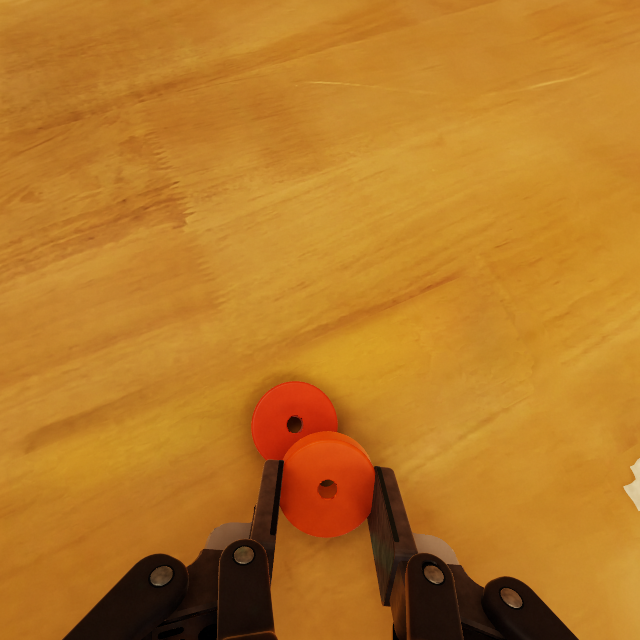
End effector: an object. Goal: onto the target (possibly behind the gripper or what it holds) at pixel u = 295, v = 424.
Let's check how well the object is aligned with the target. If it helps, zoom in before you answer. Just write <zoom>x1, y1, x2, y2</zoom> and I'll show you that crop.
<zoom>210, 340, 510, 640</zoom>
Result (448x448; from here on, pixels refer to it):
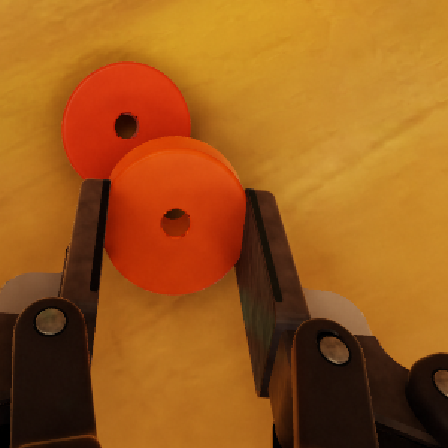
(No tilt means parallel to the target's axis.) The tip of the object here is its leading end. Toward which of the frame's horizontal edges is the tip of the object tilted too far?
Toward the top edge
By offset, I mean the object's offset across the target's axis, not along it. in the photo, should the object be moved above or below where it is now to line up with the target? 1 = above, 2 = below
1
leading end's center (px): (173, 205)
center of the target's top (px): (127, 126)
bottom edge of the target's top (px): (126, 196)
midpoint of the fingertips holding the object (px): (173, 211)
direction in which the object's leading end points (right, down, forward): [-0.05, -0.05, 1.00]
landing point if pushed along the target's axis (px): (167, 200)
